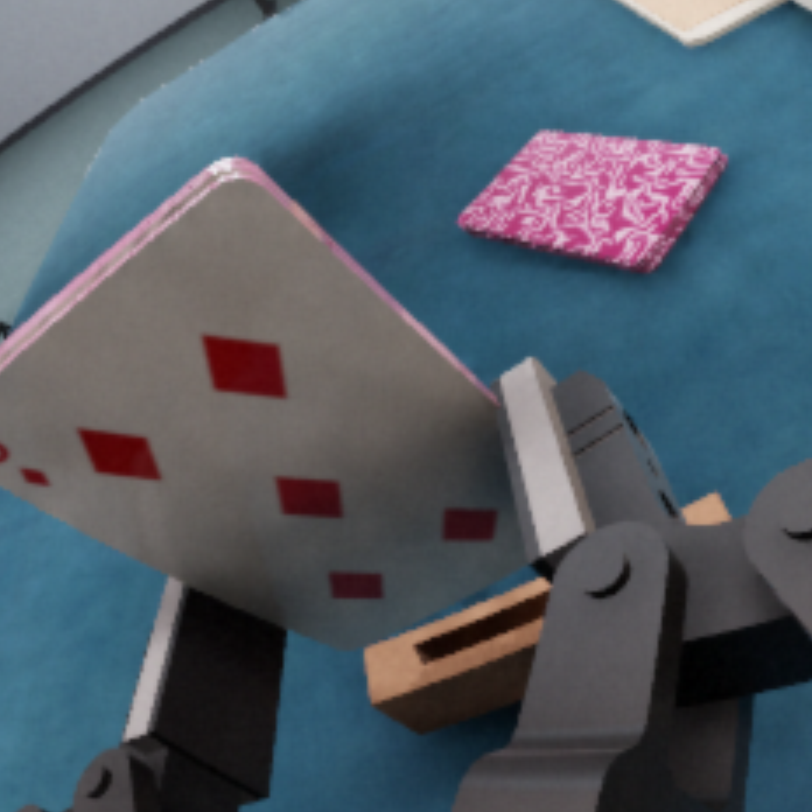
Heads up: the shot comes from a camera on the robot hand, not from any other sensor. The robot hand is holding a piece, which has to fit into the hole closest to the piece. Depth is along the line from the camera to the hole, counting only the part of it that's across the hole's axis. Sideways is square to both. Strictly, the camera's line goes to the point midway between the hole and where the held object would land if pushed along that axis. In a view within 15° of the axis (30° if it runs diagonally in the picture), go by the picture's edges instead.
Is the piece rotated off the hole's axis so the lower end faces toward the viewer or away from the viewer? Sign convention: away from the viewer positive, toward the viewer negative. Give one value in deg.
2

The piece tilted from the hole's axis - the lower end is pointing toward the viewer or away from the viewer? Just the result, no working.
away

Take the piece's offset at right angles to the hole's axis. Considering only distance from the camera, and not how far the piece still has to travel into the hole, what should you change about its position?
Move it farther from the camera

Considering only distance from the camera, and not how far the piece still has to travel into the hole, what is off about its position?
It is too close to the camera

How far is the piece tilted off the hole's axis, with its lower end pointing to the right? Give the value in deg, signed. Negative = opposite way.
10

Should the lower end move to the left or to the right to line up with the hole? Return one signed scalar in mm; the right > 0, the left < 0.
7.6
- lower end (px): [470, 582]
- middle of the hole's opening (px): [544, 603]
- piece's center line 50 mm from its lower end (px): [275, 467]
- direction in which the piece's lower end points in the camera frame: [0.57, 0.61, 0.55]
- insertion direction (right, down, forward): [0.46, 0.73, 0.50]
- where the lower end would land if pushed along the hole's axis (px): [522, 634]
